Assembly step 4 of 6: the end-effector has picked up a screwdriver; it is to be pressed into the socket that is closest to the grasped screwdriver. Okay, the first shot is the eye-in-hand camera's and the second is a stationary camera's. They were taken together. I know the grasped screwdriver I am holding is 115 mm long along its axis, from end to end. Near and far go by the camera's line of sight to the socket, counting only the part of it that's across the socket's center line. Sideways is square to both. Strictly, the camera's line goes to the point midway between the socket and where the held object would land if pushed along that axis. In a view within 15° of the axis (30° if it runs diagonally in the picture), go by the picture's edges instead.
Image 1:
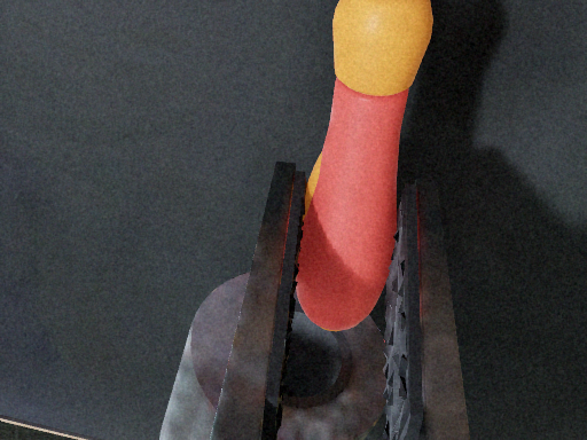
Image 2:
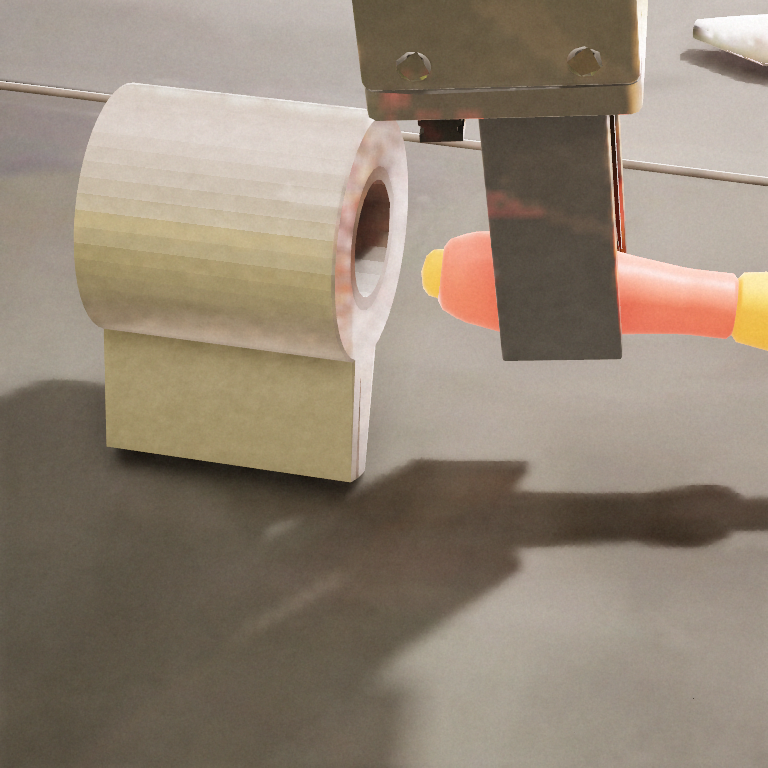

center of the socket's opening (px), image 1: (293, 351)
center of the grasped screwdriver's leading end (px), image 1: (331, 322)
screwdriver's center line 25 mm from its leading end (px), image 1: (345, 241)
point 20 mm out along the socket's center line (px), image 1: (317, 305)
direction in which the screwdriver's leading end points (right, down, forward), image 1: [-0.08, 0.78, 0.62]
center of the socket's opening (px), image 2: (372, 237)
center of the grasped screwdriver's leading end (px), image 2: (421, 271)
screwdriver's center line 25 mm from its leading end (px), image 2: (545, 285)
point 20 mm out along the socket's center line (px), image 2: (468, 249)
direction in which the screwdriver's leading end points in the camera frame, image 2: [-0.99, -0.11, 0.03]
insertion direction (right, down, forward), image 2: [-0.96, -0.13, 0.26]
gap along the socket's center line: 11.7 mm
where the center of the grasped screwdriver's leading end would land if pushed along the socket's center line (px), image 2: (365, 264)
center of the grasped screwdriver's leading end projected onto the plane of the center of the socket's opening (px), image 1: (317, 348)
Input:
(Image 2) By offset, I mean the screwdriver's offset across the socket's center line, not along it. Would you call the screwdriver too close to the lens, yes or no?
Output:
Yes
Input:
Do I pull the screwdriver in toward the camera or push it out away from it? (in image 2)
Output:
Push it out away from the camera, 2.9 mm.
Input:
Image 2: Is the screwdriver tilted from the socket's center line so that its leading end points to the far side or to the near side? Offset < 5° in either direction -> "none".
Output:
near side
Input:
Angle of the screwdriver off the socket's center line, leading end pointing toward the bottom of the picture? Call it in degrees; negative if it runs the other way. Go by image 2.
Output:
1
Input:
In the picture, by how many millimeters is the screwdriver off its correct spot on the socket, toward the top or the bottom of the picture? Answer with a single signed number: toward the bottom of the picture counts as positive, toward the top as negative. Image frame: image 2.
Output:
+5.5 mm
